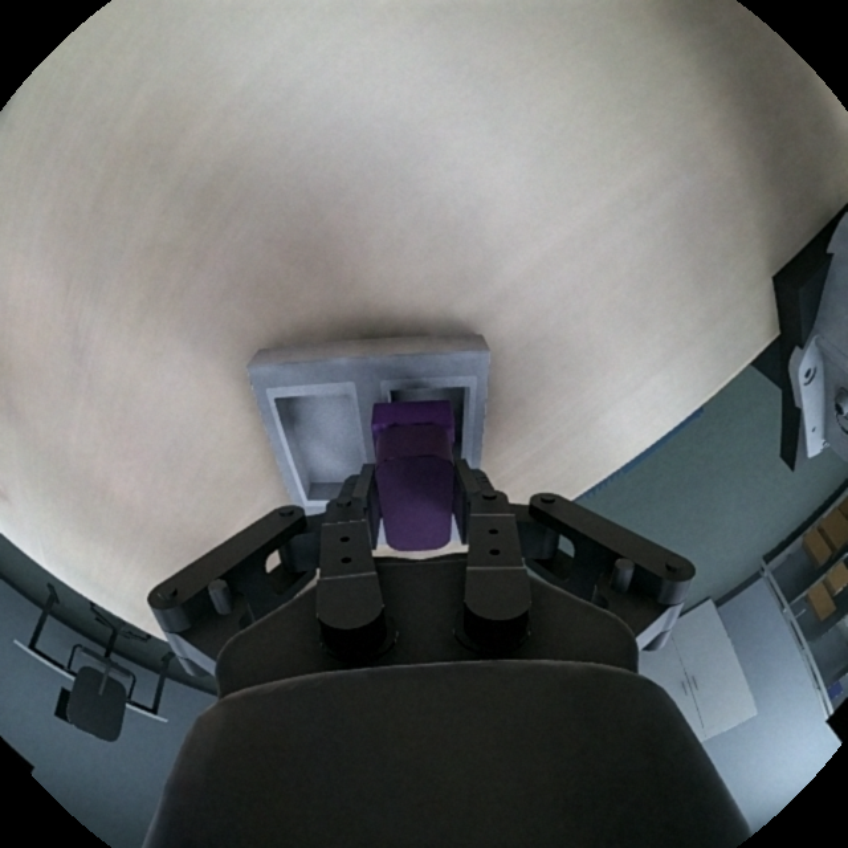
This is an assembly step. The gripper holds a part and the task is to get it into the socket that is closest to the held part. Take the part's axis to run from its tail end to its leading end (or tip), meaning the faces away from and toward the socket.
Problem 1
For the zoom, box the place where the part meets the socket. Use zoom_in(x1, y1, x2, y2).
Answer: zoom_in(310, 360, 510, 560)
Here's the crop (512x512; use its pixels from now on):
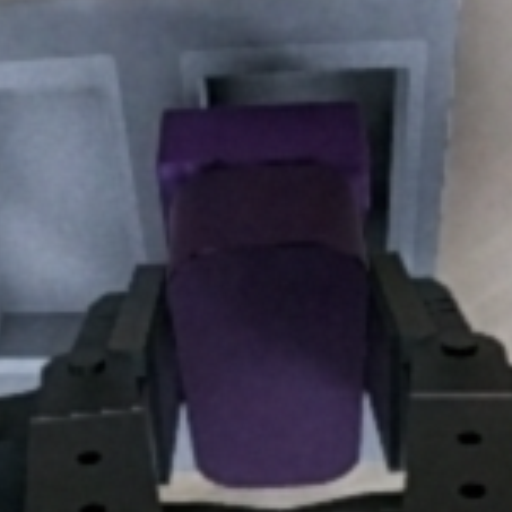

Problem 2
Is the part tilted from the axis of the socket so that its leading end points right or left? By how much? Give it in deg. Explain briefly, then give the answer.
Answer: Leading end at (266, 247)
30 mm back along its center line: (273, 377)
If it were straight, that would be at (272, 374)
The difference has a component of 0.7 px right
At about 6.41 px/mm, that's 0.7 / 6.41 = 0.1 mm
Its tail end leans asin(0.1 / 30) = 0° that way
Answer: 0°

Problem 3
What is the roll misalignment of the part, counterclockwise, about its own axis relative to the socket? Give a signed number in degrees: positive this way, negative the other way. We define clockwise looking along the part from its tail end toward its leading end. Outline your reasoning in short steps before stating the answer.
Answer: Across its leading end, its midline runs from (178, 251) to (354, 243)
Matched to the socket, that would run from (178, 252) to (354, 242)
So it's rolled about 1° clockwise
Answer: -1

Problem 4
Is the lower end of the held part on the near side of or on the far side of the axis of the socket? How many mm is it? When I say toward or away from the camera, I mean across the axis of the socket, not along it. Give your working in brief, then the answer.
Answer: Leading end at (266, 247), socket at (307, 227)
Gap along the axis ≈ 1.9 mm
Pushed straight in, it lands at (265, 240)
Its miss has a component of 10.5 px to the far side
Scale that way ≈ 4.2 px/mm
Offset = 10.5 / 4.2 = 2.5 mm
Answer: far side, 2.5 mm

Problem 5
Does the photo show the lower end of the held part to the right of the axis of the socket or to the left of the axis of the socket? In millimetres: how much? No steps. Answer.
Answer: left, 7.6 mm

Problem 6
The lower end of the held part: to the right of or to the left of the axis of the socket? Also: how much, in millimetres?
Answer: left, 7.6 mm

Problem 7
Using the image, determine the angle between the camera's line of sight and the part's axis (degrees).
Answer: 43°

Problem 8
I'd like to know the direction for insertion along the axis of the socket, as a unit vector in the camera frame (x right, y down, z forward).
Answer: [-0.05, -0.59, 0.80]
